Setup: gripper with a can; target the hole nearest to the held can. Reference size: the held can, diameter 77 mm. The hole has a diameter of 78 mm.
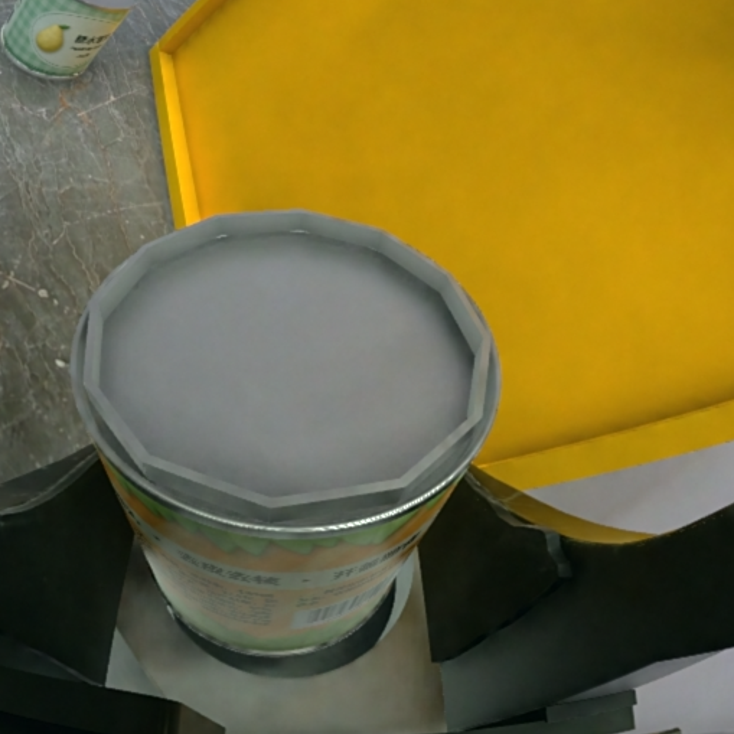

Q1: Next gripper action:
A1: Move the can 4.1 mm right and 4.7 mm closer to the camera. Then slide it straight in.
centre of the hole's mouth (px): (285, 549)
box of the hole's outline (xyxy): [155, 442, 413, 677]
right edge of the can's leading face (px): (400, 540)
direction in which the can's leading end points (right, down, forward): [-0.05, 0.62, 0.78]
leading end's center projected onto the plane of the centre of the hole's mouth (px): (273, 533)
